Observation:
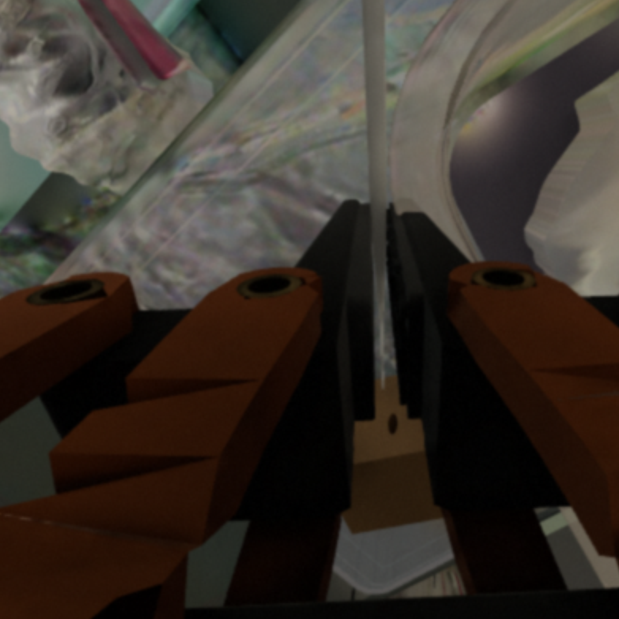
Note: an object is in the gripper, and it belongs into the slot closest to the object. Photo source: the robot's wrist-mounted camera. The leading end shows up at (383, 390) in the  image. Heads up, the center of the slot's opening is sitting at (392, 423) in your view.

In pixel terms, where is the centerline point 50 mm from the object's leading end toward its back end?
(379, 262)
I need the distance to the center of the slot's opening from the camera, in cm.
14.6 cm
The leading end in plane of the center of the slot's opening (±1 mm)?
No
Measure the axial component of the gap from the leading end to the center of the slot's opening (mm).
15.2 mm
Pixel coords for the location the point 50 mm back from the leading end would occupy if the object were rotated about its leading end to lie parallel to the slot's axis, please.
(342, 264)
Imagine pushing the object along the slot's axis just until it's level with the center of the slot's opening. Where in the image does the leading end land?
(392, 418)
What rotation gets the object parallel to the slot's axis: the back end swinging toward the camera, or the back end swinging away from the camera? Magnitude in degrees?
Away, 4°
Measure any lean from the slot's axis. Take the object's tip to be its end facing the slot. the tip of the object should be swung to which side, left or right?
right
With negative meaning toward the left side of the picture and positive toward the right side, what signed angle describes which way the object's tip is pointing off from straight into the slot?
-12°
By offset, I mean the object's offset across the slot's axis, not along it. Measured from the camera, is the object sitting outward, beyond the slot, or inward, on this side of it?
Outward
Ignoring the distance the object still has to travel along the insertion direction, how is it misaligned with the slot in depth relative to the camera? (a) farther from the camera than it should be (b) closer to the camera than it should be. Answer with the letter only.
a
